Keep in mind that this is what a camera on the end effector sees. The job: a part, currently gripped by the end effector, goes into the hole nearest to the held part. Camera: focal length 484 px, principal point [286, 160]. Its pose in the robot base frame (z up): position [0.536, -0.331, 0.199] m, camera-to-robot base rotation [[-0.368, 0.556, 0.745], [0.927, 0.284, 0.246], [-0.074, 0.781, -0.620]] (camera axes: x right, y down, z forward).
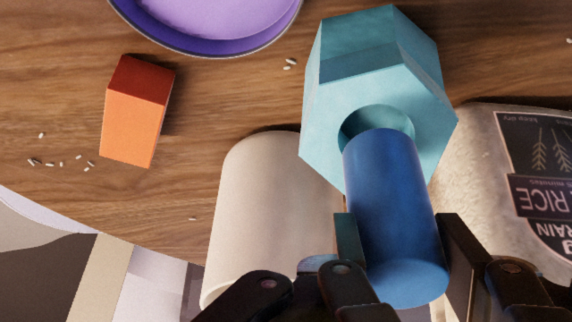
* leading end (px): [378, 154]
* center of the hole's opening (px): [375, 138]
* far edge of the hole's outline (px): [381, 170]
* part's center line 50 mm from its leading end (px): [398, 261]
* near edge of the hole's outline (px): [370, 104]
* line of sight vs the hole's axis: 29 deg
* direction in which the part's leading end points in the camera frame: [0.01, -0.70, 0.71]
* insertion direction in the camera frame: [0.07, -0.52, 0.85]
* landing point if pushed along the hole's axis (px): [376, 139]
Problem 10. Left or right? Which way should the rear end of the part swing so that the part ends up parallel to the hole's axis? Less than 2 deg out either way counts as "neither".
neither
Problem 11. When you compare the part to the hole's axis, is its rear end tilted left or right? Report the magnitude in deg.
0 deg
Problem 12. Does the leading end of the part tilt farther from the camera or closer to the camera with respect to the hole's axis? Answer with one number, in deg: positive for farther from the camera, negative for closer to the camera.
-14
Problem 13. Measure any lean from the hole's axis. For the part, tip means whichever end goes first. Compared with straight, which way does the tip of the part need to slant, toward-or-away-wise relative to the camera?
Away from the camera
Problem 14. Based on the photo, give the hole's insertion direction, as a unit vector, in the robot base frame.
[0.32, 0.13, -0.94]
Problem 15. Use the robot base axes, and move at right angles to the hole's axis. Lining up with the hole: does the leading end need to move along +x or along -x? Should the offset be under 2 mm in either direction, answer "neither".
neither
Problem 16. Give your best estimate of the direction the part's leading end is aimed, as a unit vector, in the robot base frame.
[0.14, -0.01, -0.99]
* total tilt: 14 deg
